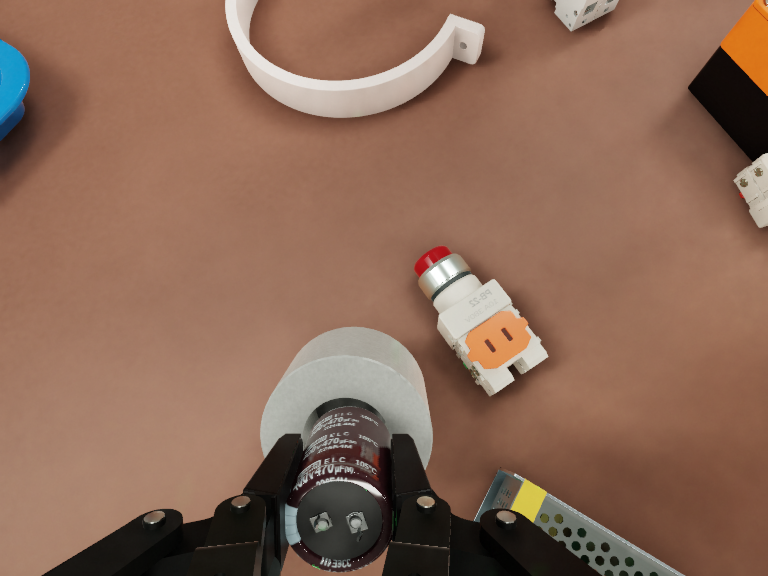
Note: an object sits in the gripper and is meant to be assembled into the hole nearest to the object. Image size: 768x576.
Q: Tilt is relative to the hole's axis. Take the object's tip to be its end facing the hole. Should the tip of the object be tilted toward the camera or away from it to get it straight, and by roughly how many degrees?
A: Toward the camera, 3°
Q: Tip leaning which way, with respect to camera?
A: Away from the camera.
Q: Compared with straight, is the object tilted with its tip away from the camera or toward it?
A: It's tilted with its tip away from the camera.
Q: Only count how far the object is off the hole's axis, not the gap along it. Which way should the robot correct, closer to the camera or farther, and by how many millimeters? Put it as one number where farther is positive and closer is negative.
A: +1 mm
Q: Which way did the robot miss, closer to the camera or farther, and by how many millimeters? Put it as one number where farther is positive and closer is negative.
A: -1 mm
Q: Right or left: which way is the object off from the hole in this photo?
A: It's off to the right.
